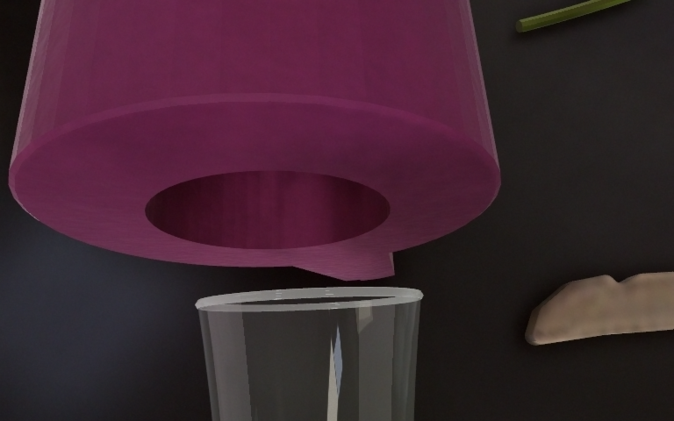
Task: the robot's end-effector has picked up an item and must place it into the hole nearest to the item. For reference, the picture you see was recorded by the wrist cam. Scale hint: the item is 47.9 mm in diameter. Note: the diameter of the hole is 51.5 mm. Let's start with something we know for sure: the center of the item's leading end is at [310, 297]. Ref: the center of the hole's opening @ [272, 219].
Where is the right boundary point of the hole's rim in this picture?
[388, 216]
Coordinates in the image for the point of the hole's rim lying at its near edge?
[265, 170]
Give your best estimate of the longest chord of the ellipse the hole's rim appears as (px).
246 px
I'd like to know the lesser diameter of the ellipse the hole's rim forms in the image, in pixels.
79 px
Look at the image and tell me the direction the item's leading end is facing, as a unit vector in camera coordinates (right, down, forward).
[-0.05, -0.97, 0.24]
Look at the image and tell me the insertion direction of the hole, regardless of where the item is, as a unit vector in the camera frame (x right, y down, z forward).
[-0.05, -0.94, 0.33]
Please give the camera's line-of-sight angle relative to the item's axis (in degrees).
86°
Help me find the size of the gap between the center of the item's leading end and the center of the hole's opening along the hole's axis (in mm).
16.7 mm
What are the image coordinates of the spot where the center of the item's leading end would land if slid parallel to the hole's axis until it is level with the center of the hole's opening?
[308, 224]
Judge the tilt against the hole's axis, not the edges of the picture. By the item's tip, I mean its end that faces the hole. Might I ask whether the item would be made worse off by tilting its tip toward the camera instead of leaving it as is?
Yes
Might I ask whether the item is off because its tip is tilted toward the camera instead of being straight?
Yes
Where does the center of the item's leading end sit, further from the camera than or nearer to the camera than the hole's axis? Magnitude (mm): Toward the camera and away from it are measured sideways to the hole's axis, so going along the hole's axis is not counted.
Further, 4.2 mm
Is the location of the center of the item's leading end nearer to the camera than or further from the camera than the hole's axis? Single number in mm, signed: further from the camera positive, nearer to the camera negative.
+4.2
